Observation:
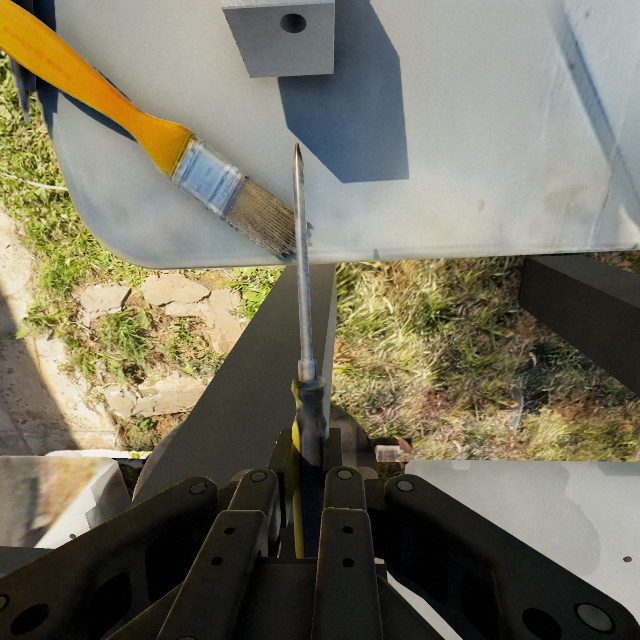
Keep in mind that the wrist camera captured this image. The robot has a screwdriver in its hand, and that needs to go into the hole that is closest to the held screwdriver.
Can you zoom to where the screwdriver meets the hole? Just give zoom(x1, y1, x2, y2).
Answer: zoom(170, 0, 490, 320)
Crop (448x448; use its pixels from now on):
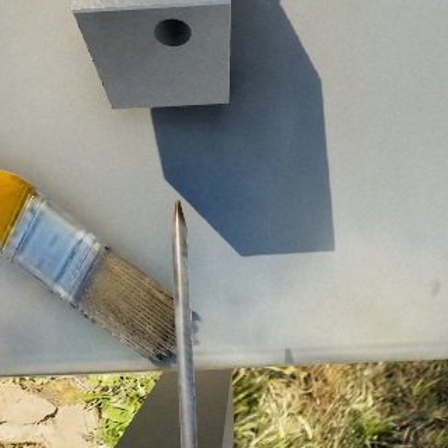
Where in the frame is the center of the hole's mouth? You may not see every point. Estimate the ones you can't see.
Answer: (172, 33)
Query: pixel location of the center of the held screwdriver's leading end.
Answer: (177, 200)
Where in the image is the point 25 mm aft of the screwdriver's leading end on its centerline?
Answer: (181, 297)
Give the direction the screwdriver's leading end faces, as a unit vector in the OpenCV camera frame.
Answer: [-0.03, -0.99, -0.17]
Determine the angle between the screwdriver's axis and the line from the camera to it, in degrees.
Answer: 71.8
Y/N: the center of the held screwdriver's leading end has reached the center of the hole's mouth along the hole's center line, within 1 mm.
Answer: no
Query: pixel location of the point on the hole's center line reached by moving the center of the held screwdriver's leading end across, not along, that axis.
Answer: (179, 192)
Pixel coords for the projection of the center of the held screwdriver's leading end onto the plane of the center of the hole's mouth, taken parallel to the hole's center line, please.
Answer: (171, 49)
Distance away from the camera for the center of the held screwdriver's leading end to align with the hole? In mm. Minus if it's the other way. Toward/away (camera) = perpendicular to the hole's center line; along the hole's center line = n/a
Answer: -5.6
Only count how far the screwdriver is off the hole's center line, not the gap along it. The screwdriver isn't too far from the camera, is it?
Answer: Yes, it is.
